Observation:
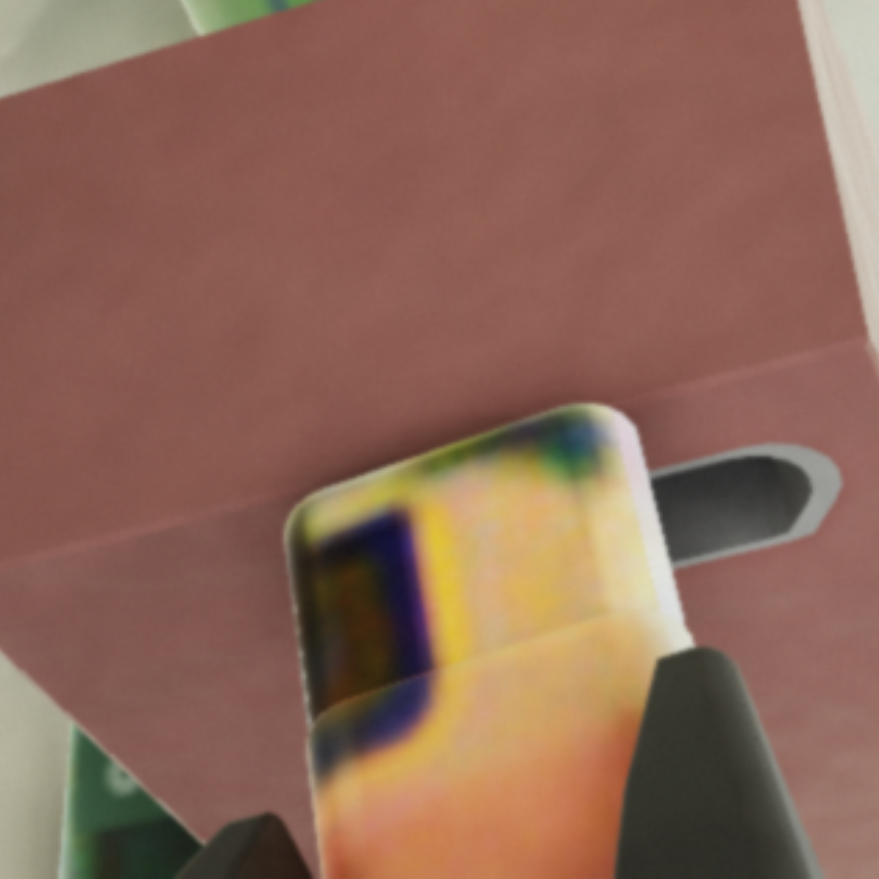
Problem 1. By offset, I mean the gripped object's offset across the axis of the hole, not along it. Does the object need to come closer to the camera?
No.
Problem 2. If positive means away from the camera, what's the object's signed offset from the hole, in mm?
-12.0 mm
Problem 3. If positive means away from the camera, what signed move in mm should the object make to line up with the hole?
+12.0 mm
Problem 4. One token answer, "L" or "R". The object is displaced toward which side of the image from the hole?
L
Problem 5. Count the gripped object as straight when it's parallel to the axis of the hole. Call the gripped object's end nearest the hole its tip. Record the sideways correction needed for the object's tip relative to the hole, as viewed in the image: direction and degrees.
Right, 5.4°
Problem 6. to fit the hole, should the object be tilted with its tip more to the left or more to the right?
right
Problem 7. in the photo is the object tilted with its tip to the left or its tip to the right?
left
